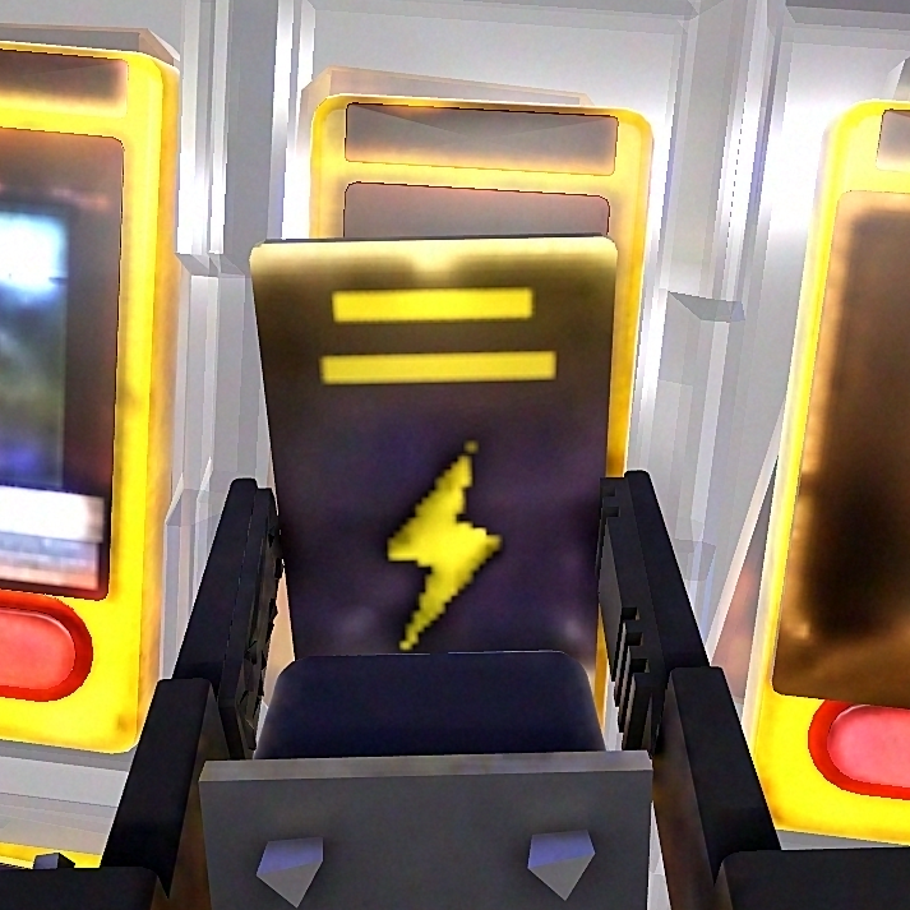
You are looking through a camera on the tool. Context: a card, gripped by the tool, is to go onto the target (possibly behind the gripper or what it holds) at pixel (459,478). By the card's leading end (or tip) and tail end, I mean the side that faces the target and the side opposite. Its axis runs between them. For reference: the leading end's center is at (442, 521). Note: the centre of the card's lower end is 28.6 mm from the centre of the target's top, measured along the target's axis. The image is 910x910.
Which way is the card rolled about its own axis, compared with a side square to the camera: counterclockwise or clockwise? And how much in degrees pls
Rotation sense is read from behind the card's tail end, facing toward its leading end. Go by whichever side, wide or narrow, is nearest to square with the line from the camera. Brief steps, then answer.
Across its leading end, its midline runs from (282, 525) to (601, 518)
Square to the camera, that would run from (281, 521) to (601, 521)
So it's rolled about 2° counterclockwise
Final answer: Counterclockwise, 2°

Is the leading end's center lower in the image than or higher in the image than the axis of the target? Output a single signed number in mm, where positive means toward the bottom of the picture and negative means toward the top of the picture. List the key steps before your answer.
Leading end at (442, 521), target at (459, 478)
Gap along the axis ≈ 28.6 mm
Pushed straight on, it lands at (460, 480)
Its miss has a component of 2.3 px toward the bottom of the picture
Scale that way ≈ 5.54 px/mm
Offset = 2.3 / 5.54 = 0.4 mm
Final answer: 0.4

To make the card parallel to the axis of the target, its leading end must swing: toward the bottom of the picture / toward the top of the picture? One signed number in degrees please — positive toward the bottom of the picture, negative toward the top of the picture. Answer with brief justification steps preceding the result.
Leading end at (442, 521)
10 mm back along its center line: (442, 559)
If it were straight, that would be at (434, 539)
The difference has a component of 20.6 px toward the bottom of the picture
At about 6.87 px/mm, that's 20.6 / 6.87 = 3.0 mm
Its tail end leans asin(3.0 / 10) = 17° that way, so its leading end points toward the top of the picture
Final answer: 17

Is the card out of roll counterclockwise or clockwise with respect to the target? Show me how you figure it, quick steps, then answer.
Across its leading end, its midline runs from (282, 525) to (601, 518)
Matched to the target, that would run from (281, 516) to (600, 526)
So it's rolled about 4° counterclockwise
Final answer: Counterclockwise

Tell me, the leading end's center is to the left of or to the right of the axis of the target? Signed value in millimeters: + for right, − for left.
0.1

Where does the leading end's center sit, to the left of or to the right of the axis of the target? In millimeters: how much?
Right, 0.1 mm
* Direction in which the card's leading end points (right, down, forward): [-0.02, -0.45, 0.89]
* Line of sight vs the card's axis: 32°
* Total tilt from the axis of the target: 19°
